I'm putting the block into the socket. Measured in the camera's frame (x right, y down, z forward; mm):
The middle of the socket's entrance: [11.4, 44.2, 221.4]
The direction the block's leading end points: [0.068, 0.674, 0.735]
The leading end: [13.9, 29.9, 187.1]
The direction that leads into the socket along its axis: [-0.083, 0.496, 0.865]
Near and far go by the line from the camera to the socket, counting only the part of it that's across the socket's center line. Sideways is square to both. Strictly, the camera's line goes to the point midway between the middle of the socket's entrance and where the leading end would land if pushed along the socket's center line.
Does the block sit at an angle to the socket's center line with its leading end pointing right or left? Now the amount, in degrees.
Right, 13°

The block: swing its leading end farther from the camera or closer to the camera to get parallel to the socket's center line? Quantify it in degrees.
Farther, 9°

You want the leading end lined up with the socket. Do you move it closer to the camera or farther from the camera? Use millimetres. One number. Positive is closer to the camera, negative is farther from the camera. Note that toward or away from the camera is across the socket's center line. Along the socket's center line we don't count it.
-4.6
